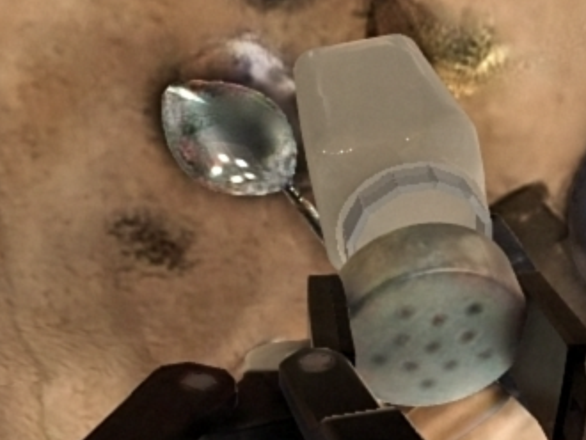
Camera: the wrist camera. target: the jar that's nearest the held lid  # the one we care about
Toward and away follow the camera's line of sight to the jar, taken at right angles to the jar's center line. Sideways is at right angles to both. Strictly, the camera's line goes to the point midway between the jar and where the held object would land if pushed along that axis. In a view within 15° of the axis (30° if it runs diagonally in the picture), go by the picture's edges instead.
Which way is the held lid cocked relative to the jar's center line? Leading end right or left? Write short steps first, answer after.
Leading end at (421, 295)
10 mm back along its center line: (429, 325)
If it were straight, that would be at (430, 322)
The difference has a component of 2.7 px left
At about 4.78 px/mm, that's 2.7 / 4.78 = 0.6 mm
Its rear end leans asin(0.6 / 10) = 3° that way, so its leading end points right
=> right
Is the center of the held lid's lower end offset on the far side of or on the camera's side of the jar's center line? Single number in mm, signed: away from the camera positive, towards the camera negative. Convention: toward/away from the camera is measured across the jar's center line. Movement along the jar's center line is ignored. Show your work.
Leading end at (421, 295), jar at (421, 249)
Gap along the axis ≈ 14.2 mm
Pushed straight on, it lands at (409, 260)
Its miss has a component of 6.3 px away from the camera
Scale that way ≈ 3.54 px/mm
Offset = 6.3 / 3.54 = 1.8 mm
=> 1.8
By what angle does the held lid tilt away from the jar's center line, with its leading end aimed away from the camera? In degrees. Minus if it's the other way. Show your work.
Leading end at (421, 295)
10 mm back along its center line: (429, 325)
If it were straight, that would be at (430, 322)
The difference has a component of 2.7 px away from the camera
At about 3.68 px/mm, that's 2.7 / 3.68 = 0.7 mm
Its rear end leans asin(0.7 / 10) = 4° that way, so its leading end points towards the camera
=> -4
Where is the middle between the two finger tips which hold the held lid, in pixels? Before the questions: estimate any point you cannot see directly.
(422, 314)
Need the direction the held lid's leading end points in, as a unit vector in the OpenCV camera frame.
[-0.05, -0.53, 0.85]
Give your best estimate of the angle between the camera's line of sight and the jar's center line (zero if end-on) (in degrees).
34
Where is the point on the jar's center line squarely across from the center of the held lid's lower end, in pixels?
(434, 283)
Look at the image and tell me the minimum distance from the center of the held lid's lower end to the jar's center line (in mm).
4.0
